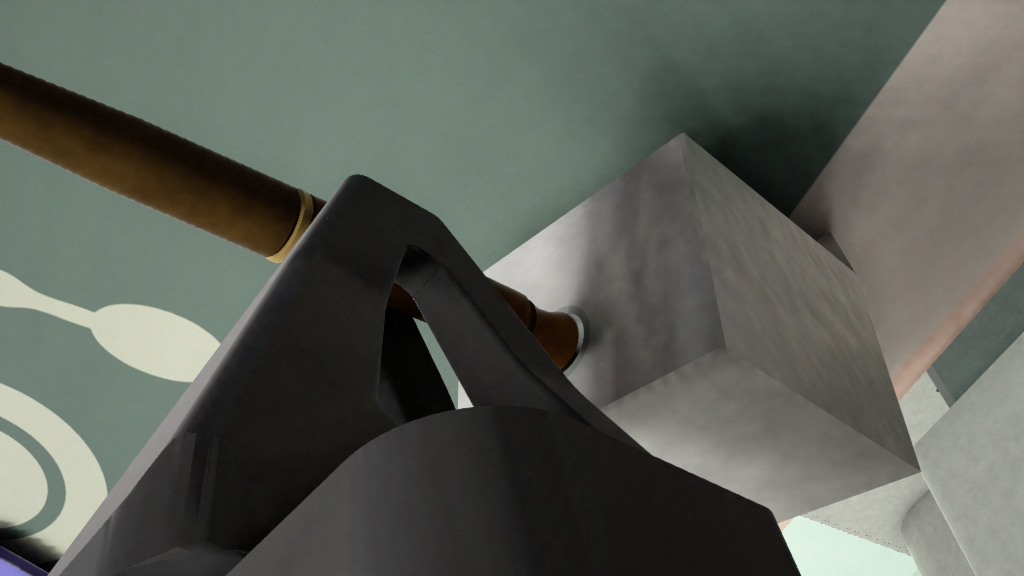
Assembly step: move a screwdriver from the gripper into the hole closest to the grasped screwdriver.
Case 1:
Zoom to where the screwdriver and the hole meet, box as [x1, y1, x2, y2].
[530, 270, 670, 410]
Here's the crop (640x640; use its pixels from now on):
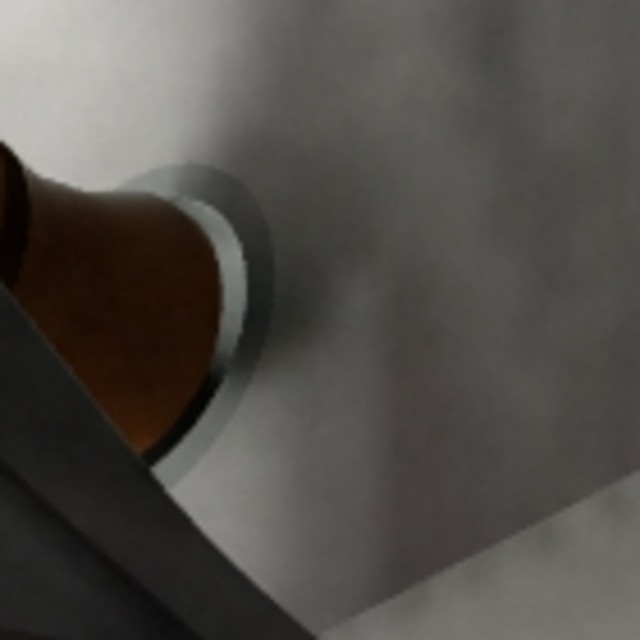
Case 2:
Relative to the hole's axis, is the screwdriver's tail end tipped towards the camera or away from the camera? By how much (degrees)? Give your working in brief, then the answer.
If it were straight, the screwdriver would be seen about 52° from end-on
It's seen about 49° from end-on
Its tail end leans 52 - 49 = 3° towards the camera, so its leading end points away from the camera
Answer: Towards, 3°
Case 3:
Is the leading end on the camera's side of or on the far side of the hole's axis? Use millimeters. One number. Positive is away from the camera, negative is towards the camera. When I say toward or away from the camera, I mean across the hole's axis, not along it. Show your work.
Leading end at (128, 337), hole at (129, 343)
Gap along the axis ≈ 4.1 mm
Pushed straight in, it lands at (212, 383)
Its miss has a component of 91.7 px towards the camera
Scale that way ≈ 17.76 px/mm
Offset = 91.7 / 17.76 = 5.2 mm
Answer: -5.2
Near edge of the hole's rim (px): (217, 390)
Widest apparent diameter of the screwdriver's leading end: 282 px
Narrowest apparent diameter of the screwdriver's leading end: 185 px
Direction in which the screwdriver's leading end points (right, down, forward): [0.72, 0.34, 0.60]
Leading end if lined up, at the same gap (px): (47, 298)
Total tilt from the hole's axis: 5°
